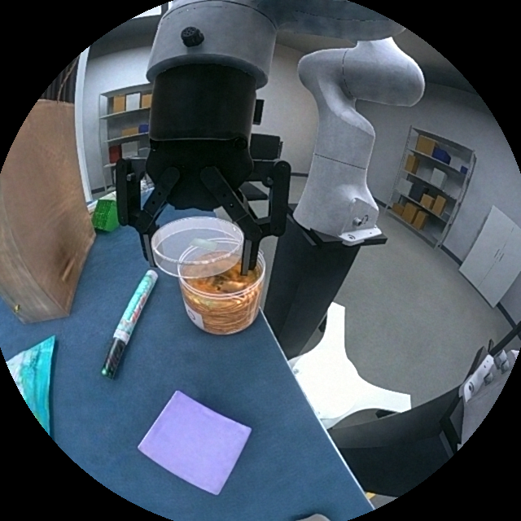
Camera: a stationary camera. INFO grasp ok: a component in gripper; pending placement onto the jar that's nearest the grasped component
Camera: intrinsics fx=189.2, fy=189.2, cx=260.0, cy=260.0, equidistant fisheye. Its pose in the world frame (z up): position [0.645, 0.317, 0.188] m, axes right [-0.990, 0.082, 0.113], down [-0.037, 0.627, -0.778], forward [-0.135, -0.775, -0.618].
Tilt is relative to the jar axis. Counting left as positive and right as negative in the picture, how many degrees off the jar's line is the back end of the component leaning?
-2°

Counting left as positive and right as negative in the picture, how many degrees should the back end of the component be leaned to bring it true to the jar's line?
2°

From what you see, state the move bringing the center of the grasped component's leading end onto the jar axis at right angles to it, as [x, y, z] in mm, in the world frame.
[-22.5, 8.0, 0.0]

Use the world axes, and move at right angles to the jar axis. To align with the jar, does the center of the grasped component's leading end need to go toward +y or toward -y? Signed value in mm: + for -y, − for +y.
-8.0

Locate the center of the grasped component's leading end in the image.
(197, 248)

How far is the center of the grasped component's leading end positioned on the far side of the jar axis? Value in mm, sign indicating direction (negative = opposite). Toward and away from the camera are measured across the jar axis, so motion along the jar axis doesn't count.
11.7

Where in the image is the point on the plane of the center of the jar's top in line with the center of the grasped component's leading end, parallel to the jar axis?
(198, 255)

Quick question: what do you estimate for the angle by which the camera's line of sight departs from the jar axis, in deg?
51°

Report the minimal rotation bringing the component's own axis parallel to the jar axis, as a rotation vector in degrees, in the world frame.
[-3, 1, 0]

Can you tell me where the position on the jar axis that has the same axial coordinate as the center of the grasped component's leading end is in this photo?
(221, 254)

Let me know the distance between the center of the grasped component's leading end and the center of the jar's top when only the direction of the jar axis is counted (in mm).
7.3 mm

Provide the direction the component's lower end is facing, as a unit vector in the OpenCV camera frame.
[-0.13, 0.81, 0.58]

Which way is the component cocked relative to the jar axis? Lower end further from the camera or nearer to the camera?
Nearer

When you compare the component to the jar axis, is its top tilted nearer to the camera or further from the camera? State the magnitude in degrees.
Further, 2°

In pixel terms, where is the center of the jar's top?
(221, 261)
